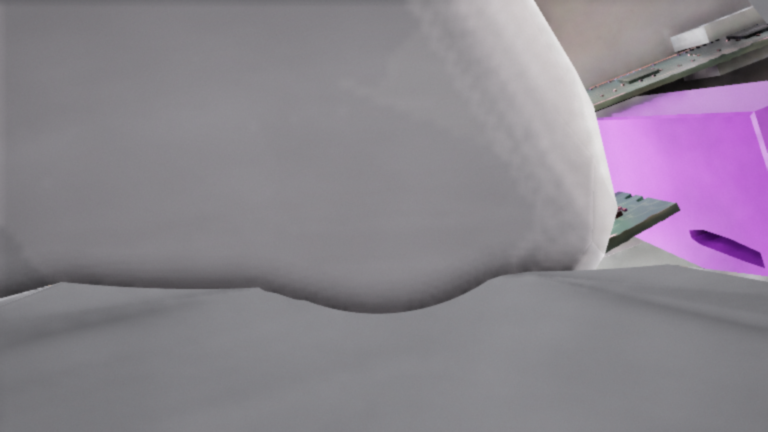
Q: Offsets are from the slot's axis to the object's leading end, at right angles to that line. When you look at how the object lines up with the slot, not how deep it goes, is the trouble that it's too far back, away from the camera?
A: No

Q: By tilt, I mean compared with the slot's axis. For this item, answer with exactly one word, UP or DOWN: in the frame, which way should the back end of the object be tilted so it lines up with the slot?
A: UP

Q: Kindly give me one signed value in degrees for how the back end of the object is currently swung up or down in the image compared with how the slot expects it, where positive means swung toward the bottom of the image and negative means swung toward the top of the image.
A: +9°

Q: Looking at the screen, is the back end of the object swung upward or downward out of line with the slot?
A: downward

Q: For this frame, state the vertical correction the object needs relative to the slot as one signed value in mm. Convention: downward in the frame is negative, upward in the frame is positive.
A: -14.6 mm

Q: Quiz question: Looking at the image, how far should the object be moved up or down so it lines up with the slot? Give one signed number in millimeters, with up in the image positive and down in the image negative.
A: -14.6 mm

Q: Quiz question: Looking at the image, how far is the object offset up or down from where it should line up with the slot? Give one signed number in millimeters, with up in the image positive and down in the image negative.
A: +14.6 mm
